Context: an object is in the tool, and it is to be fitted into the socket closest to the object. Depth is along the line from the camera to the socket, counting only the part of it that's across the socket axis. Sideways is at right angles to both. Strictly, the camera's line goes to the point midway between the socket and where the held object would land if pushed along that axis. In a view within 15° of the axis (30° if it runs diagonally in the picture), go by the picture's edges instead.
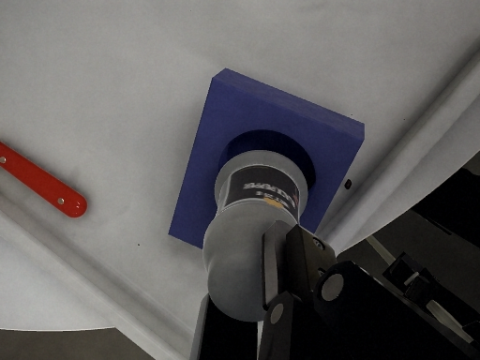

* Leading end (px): [260, 191]
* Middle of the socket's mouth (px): [265, 176]
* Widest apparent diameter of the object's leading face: 92 px
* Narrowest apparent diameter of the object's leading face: 81 px
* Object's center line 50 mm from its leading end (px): [253, 255]
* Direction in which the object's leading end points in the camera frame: [0.10, -0.45, 0.89]
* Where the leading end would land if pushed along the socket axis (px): [265, 182]
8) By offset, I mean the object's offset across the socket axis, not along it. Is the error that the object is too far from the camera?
Yes
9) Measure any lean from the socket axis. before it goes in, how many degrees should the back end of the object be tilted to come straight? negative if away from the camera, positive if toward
-4°
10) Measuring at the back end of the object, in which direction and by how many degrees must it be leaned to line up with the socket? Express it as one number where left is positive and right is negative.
+8°
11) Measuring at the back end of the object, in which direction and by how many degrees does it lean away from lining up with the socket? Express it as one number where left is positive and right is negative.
-8°
